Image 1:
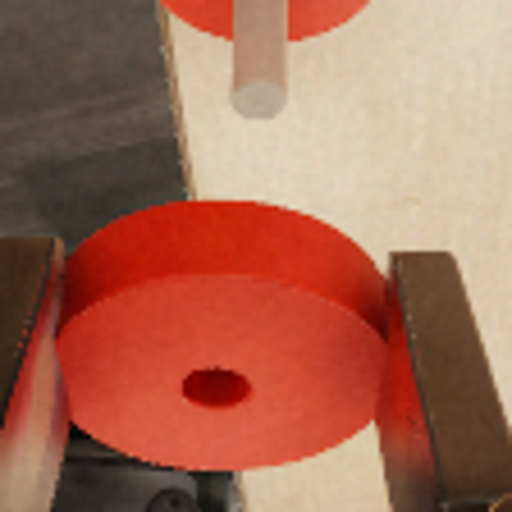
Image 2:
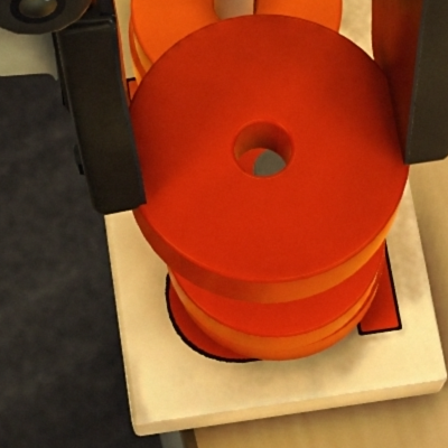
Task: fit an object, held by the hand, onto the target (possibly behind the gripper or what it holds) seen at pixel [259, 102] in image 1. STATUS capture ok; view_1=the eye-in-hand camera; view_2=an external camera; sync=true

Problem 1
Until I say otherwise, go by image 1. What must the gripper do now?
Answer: Move the object 3.8 mm right and 8.3 mm to the near side. Then guide it straight on.
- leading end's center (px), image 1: (221, 309)
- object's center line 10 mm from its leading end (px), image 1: (220, 384)
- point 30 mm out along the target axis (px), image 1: (257, 305)
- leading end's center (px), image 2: (263, 170)
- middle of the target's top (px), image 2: (276, 168)
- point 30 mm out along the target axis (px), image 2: (283, 94)
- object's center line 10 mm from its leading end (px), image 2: (266, 143)
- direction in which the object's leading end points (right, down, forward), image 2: [0.01, 0.35, 0.94]
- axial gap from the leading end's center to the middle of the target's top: 24.5 mm
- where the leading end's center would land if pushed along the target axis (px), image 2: (259, 224)
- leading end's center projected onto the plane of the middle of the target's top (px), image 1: (226, 150)
